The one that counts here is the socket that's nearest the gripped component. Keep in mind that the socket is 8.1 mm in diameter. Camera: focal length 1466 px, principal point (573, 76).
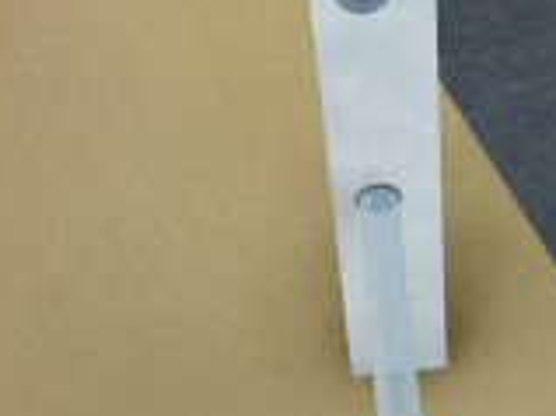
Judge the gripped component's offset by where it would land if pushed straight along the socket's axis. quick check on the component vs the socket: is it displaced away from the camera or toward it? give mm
toward the camera, 3.6 mm
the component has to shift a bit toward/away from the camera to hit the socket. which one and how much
away, 3.6 mm
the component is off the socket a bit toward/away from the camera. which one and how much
toward, 3.6 mm
